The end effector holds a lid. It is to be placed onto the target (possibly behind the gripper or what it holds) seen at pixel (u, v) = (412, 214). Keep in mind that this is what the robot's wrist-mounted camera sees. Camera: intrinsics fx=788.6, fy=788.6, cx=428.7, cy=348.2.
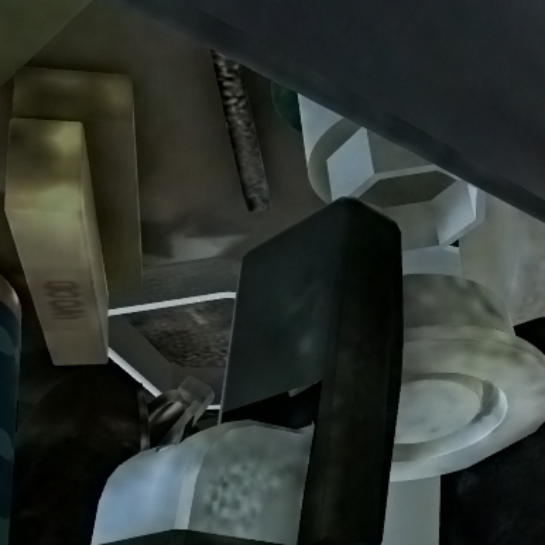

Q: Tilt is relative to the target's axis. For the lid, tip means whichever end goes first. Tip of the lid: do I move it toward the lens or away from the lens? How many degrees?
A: Toward the lens, 8.6°

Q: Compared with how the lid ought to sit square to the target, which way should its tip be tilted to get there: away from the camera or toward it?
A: Toward it
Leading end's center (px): (405, 340)
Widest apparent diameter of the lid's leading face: 215 px
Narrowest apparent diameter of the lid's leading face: 120 px
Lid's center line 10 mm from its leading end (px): (416, 406)
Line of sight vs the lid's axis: 56.2°
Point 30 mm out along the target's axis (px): (448, 408)
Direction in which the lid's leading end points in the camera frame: [-0.16, -0.82, 0.54]
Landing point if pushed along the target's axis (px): (383, 216)
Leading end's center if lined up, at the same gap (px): (435, 337)
